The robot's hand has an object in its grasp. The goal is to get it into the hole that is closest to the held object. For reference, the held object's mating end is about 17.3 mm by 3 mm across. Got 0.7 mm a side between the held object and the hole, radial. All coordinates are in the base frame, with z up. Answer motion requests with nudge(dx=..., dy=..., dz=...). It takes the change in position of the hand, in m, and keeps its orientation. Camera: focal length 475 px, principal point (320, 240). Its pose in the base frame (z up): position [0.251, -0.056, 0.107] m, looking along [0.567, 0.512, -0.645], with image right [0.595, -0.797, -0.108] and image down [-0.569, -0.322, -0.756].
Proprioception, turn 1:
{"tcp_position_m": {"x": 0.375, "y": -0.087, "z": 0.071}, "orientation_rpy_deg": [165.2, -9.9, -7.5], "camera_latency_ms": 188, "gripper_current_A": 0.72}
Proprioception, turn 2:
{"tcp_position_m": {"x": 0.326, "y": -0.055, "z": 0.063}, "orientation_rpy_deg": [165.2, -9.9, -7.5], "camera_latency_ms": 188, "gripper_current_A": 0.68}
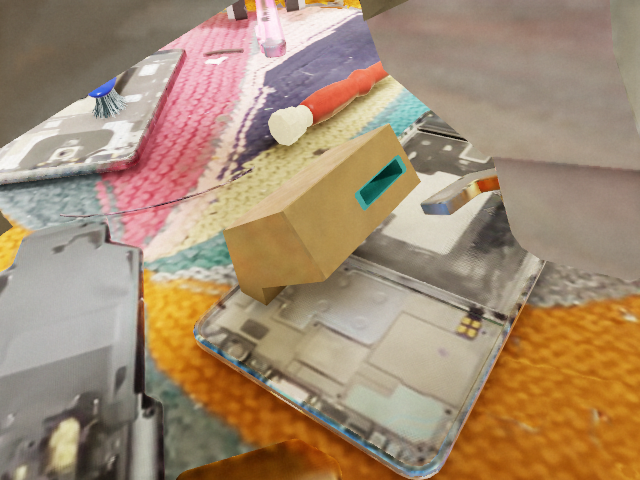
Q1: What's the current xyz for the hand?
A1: {"x": 0.326, "y": -0.055, "z": 0.063}
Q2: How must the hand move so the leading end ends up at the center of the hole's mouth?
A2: nudge(dx=0.007, dy=0.021, dz=-0.007)
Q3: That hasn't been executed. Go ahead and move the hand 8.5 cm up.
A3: nudge(dx=0.000, dy=0.000, dz=0.085)
